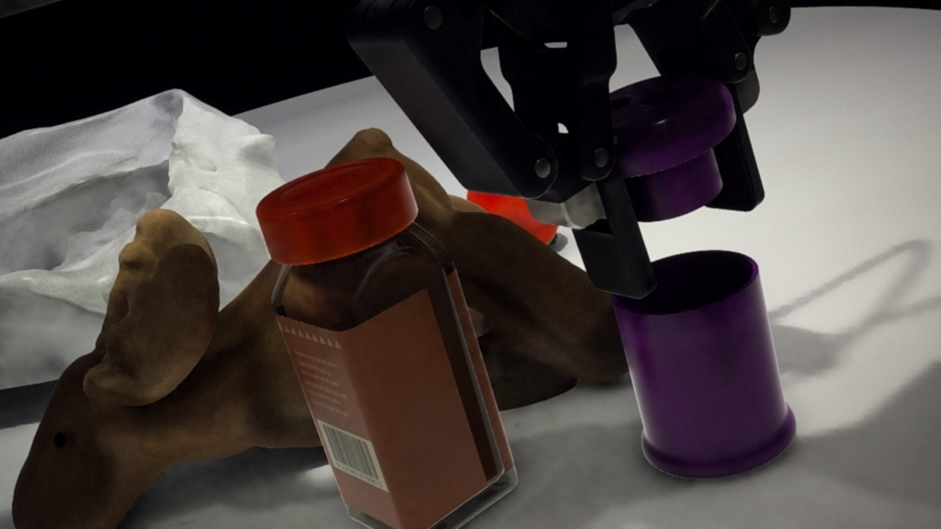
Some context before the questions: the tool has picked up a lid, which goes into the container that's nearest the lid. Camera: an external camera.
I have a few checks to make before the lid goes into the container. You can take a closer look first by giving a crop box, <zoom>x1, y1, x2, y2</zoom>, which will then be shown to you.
<zoom>560, 20, 940, 400</zoom>
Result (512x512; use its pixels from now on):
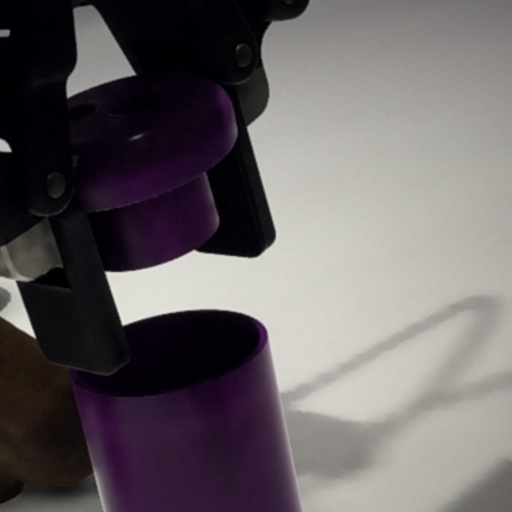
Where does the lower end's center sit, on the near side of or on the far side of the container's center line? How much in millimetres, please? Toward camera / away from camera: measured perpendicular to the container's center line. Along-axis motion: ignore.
far side, 2.1 mm
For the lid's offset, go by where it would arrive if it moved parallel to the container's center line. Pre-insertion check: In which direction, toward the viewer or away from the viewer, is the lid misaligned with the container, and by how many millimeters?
Away from the viewer, 2.1 mm
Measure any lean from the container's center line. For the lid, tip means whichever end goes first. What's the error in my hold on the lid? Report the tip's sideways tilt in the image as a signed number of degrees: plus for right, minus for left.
4°
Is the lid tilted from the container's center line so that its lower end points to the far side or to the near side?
far side
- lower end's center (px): x=150, y=238
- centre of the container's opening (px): x=166, y=350
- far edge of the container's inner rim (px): x=159, y=317
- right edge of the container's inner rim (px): x=259, y=330
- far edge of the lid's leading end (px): x=144, y=212
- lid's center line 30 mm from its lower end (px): x=110, y=107
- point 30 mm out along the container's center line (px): x=137, y=221
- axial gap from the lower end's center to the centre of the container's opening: 25.0 mm
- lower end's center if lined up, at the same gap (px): x=142, y=243
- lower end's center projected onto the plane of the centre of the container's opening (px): x=174, y=345
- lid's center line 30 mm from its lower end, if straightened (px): x=120, y=101
